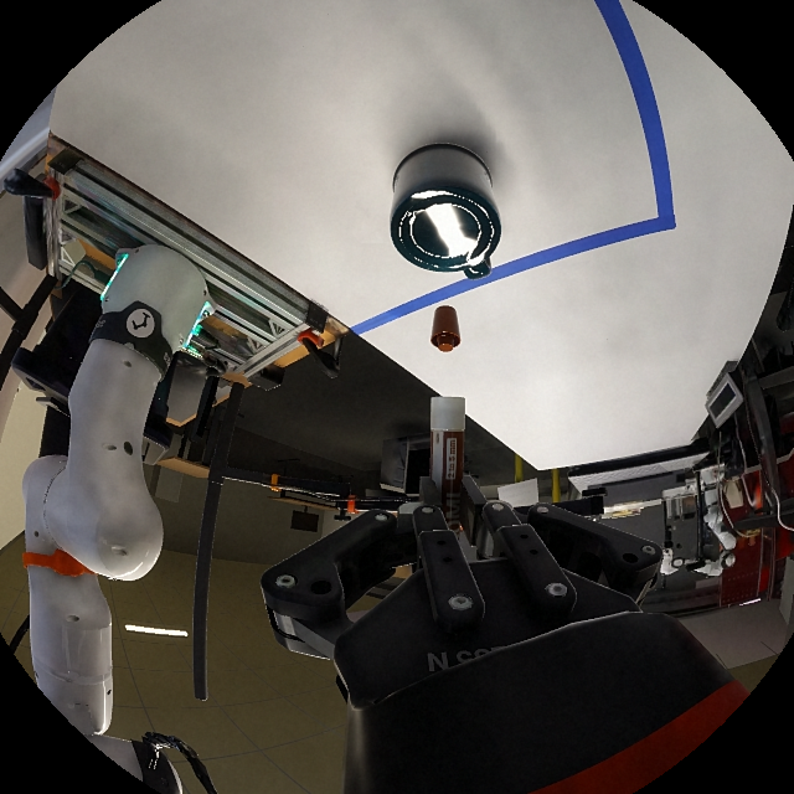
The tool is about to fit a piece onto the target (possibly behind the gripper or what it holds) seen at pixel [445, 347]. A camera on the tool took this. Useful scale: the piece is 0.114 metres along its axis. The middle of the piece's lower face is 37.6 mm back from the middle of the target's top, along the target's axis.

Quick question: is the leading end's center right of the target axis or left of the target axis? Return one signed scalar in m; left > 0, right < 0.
-0.0015
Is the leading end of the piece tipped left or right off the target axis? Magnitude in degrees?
0 degrees
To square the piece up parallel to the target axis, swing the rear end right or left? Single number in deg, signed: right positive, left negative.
0
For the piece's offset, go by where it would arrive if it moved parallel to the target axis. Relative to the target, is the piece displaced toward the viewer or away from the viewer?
Toward the viewer
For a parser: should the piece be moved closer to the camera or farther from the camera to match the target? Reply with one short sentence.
It should be moved farther from the camera.
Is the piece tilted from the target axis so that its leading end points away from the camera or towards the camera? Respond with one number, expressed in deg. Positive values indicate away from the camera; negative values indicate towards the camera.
-21
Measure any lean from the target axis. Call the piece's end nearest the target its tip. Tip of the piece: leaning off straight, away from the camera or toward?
Toward
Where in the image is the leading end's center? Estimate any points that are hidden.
(448, 397)
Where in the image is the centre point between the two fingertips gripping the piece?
(444, 493)
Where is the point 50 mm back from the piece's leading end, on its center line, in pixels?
(445, 492)
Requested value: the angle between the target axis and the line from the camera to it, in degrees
56 degrees
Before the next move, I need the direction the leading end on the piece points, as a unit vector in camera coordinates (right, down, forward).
[0.02, -1.00, 0.07]
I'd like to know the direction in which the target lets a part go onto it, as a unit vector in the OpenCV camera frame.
[0.08, -0.91, 0.42]
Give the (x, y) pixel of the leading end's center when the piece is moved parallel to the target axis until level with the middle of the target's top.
(448, 338)
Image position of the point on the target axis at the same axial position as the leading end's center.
(445, 405)
